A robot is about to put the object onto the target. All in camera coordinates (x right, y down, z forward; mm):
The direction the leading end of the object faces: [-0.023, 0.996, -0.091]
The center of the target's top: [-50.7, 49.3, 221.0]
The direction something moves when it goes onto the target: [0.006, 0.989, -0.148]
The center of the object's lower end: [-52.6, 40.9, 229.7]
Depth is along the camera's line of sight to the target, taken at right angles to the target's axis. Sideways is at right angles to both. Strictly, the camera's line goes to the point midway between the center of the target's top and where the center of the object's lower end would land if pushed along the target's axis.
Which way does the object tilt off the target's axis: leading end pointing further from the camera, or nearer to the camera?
Further
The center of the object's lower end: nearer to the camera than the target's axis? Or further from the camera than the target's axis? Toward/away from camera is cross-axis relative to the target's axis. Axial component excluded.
Further
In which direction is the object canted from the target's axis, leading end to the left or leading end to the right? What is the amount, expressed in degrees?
Left, 0.8°
